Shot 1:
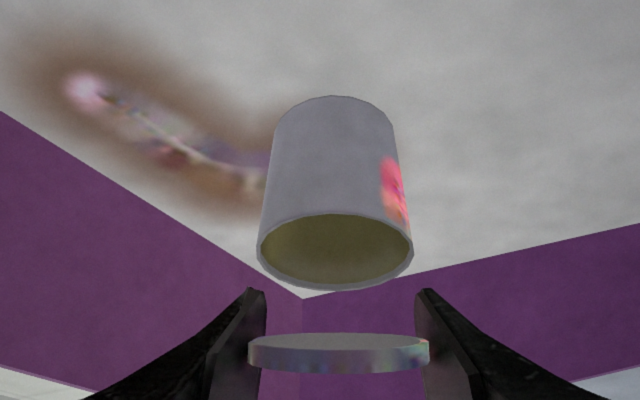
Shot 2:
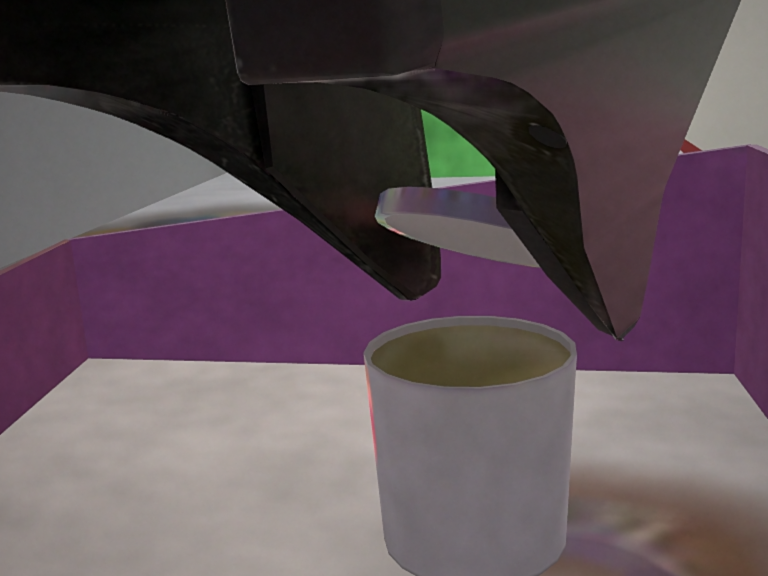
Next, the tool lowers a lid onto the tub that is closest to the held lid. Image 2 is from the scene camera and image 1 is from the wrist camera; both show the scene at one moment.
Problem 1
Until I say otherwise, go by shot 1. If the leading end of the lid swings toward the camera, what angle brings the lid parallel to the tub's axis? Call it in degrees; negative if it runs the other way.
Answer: -26
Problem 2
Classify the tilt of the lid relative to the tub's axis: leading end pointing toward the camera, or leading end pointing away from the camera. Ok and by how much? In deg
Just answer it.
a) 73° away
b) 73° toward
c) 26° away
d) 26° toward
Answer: d
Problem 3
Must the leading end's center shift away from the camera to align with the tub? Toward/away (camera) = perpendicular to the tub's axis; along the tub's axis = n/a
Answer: no
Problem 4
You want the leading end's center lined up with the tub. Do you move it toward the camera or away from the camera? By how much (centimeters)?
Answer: toward, 0.9 cm
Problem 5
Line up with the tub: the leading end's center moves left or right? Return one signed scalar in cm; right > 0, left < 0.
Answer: -0.1
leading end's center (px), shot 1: (337, 340)
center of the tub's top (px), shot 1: (334, 256)
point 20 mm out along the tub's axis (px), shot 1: (335, 325)
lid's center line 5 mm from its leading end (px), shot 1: (337, 359)
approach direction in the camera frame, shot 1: [0.01, -0.81, 0.59]
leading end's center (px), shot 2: (486, 242)
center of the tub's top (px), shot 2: (469, 347)
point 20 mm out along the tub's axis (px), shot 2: (466, 254)
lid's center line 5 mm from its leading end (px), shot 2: (491, 219)
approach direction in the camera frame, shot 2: [0.05, 0.96, 0.27]
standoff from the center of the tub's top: 2.1 cm
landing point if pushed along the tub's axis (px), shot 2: (488, 335)
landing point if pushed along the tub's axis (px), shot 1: (336, 271)
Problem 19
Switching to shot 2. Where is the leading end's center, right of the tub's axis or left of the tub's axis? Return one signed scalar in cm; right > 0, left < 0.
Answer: 0.4
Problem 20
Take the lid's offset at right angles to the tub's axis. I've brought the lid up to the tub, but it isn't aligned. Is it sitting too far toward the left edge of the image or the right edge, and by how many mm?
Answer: The right edge, 4 mm
